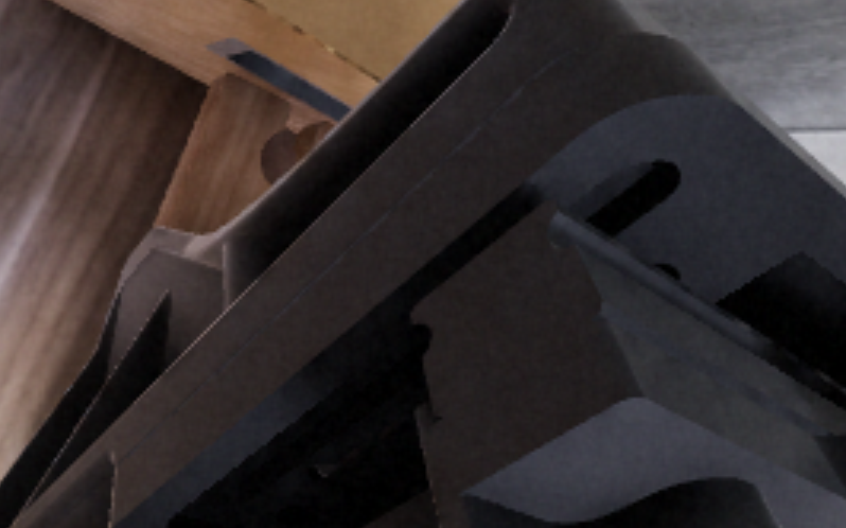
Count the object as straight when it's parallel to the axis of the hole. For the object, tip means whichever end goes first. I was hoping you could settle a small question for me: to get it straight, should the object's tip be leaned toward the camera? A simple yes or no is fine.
Yes

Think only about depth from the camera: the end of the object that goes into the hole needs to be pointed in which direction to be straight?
Toward the camera

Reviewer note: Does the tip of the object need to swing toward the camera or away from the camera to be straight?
The tip needs to swing 2° toward the camera.

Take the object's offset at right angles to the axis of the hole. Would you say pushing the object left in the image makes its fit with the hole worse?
Yes

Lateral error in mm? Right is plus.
-3 mm

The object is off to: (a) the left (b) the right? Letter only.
a

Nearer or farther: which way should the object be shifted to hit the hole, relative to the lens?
Nearer
